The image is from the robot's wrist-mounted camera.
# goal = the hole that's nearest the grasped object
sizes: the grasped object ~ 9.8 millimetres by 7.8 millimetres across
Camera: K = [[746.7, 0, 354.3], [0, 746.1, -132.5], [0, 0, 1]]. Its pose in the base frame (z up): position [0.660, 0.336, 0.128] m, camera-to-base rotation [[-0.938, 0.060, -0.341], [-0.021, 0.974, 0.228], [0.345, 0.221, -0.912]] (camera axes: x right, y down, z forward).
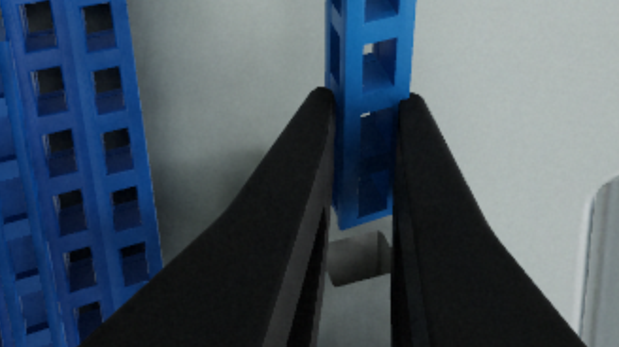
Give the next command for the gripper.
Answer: Tilt the grasped object's rear end 12.8° further from the camera, pivoting on its leading end. Move the grasped object 3.0 mm further from the camera. Then guide it straight in.
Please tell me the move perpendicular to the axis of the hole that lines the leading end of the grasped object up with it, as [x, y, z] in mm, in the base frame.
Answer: [-0.8, 0.0, -2.9]
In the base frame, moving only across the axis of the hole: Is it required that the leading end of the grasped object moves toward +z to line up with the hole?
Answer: No
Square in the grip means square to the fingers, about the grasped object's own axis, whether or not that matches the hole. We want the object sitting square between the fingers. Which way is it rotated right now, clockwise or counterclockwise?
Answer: Right now it's rotated counterclockwise, by 24.9°.
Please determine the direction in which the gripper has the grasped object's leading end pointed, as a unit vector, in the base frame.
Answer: [-0.07, 0.98, -0.21]
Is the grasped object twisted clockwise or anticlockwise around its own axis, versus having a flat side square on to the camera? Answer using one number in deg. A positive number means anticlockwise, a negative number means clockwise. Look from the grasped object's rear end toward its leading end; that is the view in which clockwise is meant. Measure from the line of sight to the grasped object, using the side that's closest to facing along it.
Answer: 23.8
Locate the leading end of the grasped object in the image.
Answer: (362, 201)
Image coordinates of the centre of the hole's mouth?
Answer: (358, 257)
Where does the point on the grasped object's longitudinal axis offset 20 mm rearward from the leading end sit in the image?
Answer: (366, 100)
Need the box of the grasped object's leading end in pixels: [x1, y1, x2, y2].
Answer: [322, 172, 402, 232]
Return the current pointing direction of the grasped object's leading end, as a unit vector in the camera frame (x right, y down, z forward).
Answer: [-0.02, 0.90, 0.44]
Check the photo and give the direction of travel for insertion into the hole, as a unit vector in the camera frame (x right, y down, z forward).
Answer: [-0.02, 0.97, 0.23]
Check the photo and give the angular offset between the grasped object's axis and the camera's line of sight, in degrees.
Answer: 40.0
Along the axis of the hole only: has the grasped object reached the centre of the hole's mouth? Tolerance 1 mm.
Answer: No
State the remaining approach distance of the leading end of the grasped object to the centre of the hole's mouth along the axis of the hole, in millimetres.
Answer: 12.4 mm
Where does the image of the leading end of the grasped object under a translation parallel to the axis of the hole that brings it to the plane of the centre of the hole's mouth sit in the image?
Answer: (360, 271)
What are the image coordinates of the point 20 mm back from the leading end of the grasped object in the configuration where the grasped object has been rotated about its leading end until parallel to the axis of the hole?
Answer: (365, 80)
